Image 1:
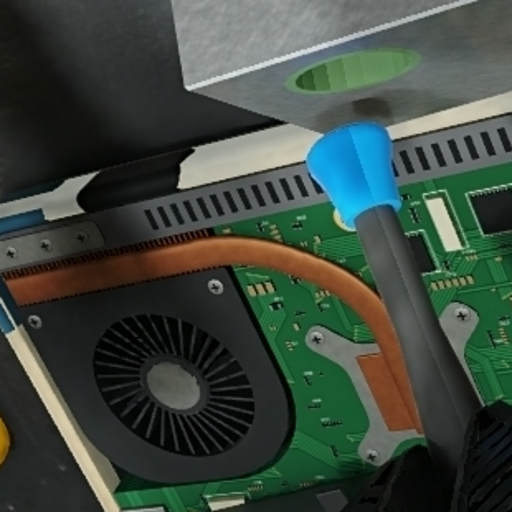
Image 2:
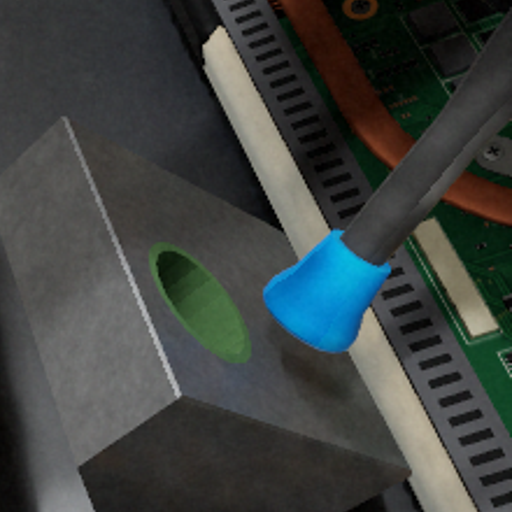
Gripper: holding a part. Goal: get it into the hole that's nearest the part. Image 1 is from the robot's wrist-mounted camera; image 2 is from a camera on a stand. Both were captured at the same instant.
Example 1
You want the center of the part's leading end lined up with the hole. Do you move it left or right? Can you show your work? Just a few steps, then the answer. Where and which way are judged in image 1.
Leading end at (345,141), hole at (353,72)
Gap along the axis ≈ 8.3 mm
Pushed straight in, it lands at (335,93)
Its miss has a component of 21.9 px left
Scale that way ≈ 6.16 px/mm
Offset = 21.9 / 6.16 = 3.6 mm
Answer: Right
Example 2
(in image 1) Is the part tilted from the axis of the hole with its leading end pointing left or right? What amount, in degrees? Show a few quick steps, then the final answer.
Leading end at (345,141)
30 mm back along its center line: (411,311)
If it were straight, that would be at (382,326)
The difference has a component of 30.7 px right
At about 6.51 px/mm, that's 30.7 / 6.51 = 4.7 mm
Its tail end leans asin(4.7 / 30) = 9° that way, so its leading end points left
Answer: Left, 9°
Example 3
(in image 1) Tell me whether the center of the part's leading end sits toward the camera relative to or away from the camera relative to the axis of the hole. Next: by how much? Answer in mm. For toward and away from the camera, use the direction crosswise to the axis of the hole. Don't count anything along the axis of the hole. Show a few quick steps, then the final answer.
Image 1: leading end at (345,141), hole at (353,72)
Image 2: leading end at (301,323), hole at (200,301)
Let g be the gap along the axis, d the offset away from image 1's camera, and s the offset to the right in image 1
s ≈ -3.6 mm
In image 1 it looks 11.0 mm out along the axis: 0.96 g + 0.26 d = 11.0
In image 2 it looks 11.1 mm across the axis (down is positive): 0.79 d - 0.61 s = 11.1
Solving: g = 8.4 mm, d = 11.3 mm
Answer: Away, 11.3 mm
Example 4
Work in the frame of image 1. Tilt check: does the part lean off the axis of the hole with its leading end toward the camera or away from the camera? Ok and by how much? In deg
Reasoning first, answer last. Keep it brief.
If it were straight, the part would be seen about 78° from end-on
It's seen about 66° from end-on
Its tail end leans 78 - 66 = 12° toward the camera, so its leading end points away from the camera
Answer: Away, 12°
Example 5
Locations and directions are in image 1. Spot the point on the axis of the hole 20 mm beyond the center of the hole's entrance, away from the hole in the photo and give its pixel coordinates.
(379,196)
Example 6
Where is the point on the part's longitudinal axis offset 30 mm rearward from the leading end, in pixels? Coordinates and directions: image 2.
(442,153)
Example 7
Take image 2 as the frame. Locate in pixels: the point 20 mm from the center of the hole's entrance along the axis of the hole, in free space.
(312,219)
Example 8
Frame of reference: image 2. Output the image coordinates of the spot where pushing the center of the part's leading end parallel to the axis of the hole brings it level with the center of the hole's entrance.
(255,354)
